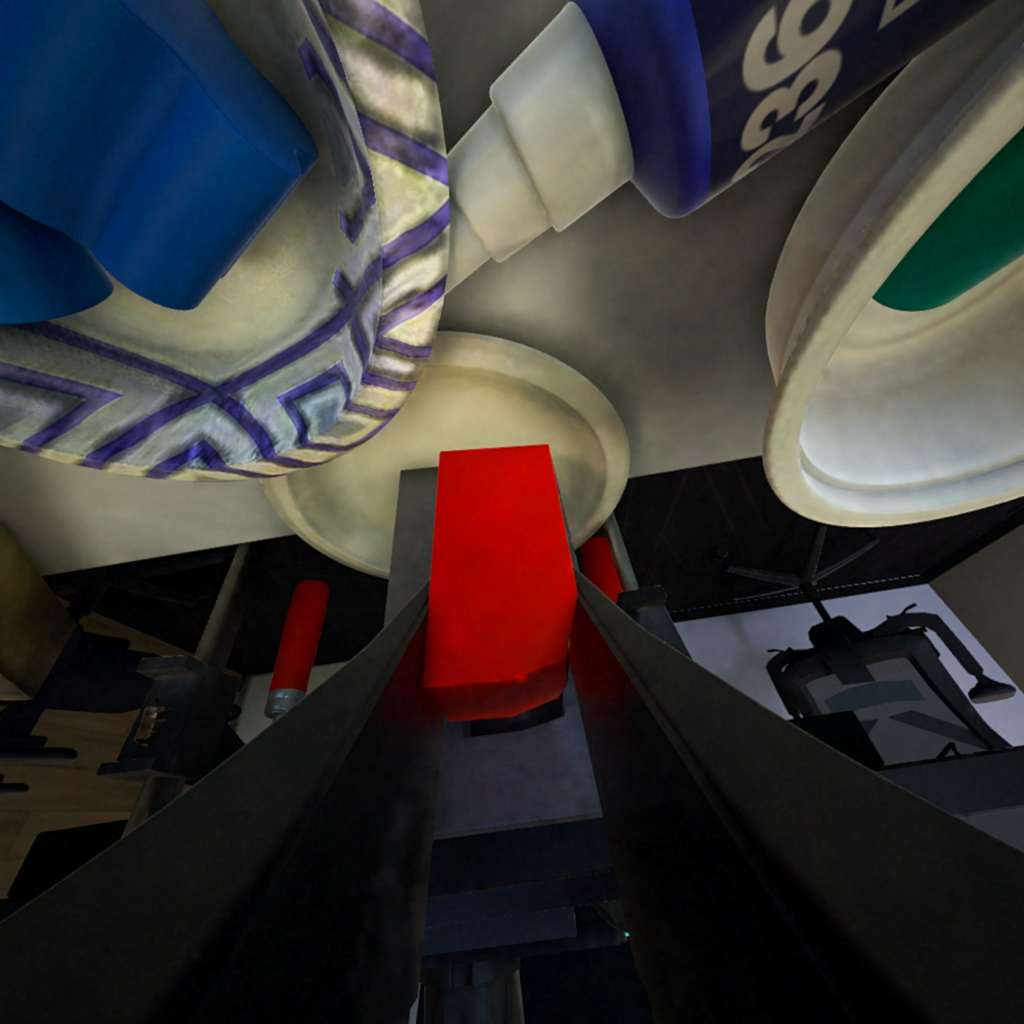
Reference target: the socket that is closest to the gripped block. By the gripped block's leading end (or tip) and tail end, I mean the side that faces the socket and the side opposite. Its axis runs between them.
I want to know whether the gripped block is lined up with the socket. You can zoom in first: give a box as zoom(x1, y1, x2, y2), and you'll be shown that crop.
zoom(280, 430, 740, 890)
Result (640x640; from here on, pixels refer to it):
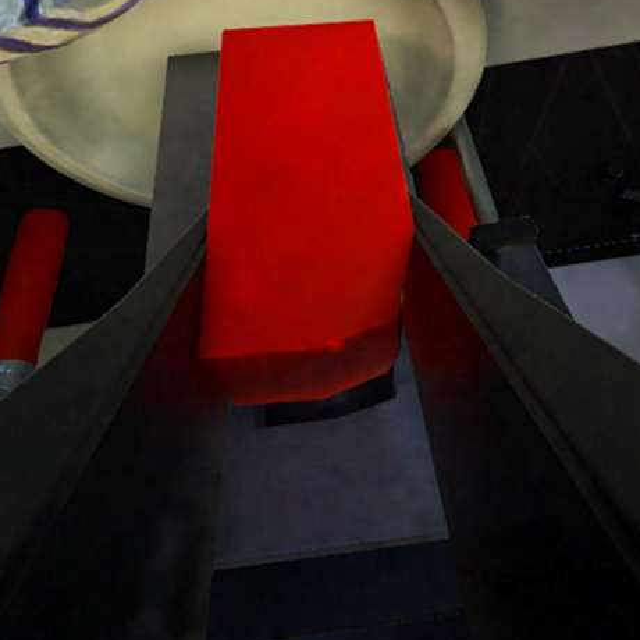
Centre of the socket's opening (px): x=319, y=269
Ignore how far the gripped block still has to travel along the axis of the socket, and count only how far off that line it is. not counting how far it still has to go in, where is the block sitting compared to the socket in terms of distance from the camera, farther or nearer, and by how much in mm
nearer, 2 mm
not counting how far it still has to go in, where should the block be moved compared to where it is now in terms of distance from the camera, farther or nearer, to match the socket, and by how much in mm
farther, 2 mm
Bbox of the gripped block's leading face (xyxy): [235, 113, 396, 404]
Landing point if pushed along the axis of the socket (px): x=319, y=277
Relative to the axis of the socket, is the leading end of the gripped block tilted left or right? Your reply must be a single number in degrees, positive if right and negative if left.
-1
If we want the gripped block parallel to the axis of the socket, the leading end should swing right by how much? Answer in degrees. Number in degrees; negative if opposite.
1
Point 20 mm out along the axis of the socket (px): x=314, y=229
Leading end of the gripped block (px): x=313, y=234
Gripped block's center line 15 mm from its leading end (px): x=309, y=195
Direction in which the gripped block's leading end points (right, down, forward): [0.03, 0.63, 0.78]
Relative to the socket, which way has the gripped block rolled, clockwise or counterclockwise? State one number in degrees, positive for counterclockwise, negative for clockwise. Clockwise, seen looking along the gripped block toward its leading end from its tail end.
-2
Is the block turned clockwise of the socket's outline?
Yes.
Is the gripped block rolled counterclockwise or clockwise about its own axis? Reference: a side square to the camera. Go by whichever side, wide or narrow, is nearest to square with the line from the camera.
Clockwise
